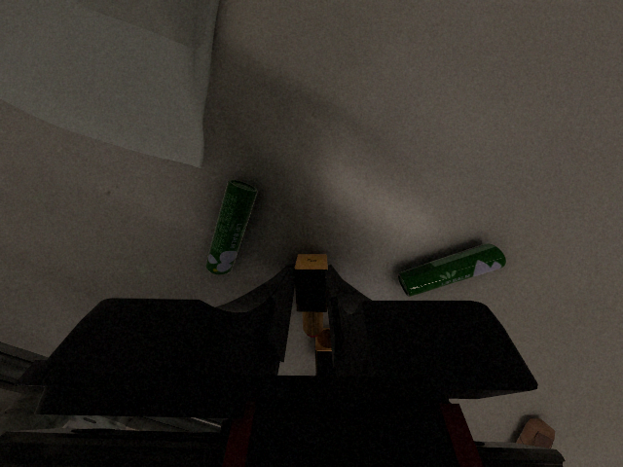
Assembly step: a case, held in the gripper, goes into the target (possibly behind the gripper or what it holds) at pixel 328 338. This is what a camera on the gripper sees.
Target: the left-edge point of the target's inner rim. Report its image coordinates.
(317, 338)

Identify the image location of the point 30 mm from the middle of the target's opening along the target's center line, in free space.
(328, 310)

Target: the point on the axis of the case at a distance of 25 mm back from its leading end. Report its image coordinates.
(312, 308)

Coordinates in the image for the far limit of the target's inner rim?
(327, 329)

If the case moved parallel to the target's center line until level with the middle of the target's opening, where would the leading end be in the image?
(313, 340)

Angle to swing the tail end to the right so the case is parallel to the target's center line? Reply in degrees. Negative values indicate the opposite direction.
-0.5

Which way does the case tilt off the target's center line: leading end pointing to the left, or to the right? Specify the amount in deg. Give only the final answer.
0.5° left

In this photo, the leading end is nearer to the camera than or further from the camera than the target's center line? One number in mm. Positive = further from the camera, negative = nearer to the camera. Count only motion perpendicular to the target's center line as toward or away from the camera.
-2.3

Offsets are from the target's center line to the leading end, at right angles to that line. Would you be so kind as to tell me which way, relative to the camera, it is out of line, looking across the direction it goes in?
Toward the camera

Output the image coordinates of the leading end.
(313, 331)

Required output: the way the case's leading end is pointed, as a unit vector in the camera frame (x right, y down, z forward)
[0.02, 0.94, 0.35]
